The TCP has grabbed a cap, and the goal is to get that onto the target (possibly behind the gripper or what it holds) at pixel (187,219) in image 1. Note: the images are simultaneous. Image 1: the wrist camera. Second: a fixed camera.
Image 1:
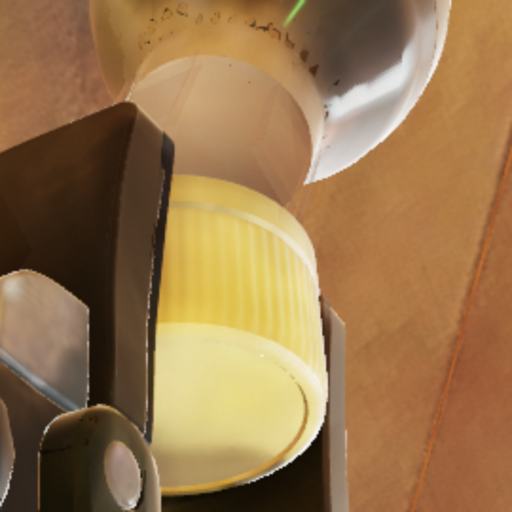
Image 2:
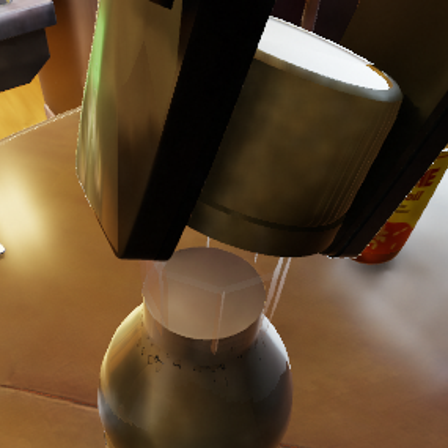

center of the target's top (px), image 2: [218, 231]
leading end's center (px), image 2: [237, 193]
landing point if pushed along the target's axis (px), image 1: [183, 235]
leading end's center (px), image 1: [169, 275]

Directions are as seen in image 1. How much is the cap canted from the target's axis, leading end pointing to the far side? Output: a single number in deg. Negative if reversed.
-9

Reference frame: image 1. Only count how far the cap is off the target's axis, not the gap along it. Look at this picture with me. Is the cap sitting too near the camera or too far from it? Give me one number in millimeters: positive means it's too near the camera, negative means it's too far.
-2 mm

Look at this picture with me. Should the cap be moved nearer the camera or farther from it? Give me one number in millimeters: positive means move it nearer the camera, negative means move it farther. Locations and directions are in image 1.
+2 mm
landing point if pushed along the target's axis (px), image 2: [231, 235]
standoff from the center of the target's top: 8 mm
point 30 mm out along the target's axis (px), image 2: [240, 25]

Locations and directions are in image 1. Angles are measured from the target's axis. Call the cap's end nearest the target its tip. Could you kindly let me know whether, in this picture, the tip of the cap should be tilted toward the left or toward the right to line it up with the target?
The tip should be tilted toward the right.

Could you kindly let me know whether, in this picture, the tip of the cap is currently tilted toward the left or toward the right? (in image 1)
The tip is tilted toward the left.
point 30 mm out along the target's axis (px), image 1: [127, 383]
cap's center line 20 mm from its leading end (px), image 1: [171, 420]
